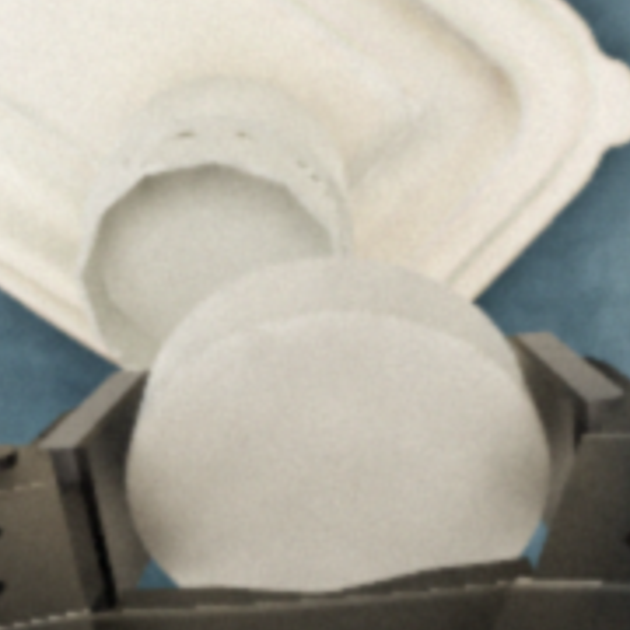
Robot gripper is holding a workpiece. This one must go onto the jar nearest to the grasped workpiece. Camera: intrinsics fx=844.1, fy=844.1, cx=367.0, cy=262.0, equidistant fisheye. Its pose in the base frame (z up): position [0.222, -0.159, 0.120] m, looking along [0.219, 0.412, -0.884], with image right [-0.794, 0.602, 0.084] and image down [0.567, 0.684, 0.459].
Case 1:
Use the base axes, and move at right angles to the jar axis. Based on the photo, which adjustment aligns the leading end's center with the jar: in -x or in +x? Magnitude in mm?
+x, 12.2 mm

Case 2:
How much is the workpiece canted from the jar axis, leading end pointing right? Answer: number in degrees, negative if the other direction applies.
1

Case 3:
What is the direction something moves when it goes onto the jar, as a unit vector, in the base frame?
[0.00, 0.00, -1.00]

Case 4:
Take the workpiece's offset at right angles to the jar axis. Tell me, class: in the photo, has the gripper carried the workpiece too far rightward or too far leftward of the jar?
It has carried it too far rightward.

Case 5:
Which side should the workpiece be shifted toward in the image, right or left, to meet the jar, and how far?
Left, 20.0 mm

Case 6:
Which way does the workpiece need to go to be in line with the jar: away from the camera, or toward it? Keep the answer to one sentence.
It needs to go toward the camera.

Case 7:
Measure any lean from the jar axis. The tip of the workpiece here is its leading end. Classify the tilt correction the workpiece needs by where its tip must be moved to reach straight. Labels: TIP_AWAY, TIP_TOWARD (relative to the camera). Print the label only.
TIP_TOWARD

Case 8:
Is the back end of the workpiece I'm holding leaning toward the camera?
Yes.

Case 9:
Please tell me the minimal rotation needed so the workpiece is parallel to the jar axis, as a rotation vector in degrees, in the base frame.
[-3, 1, 0]
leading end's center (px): (335, 430)
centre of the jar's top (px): (209, 286)
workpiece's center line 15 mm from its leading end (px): (339, 500)
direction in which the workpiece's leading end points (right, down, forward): [-0.06, -0.42, 0.90]
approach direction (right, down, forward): [-0.08, -0.46, 0.88]
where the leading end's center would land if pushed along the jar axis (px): (325, 310)
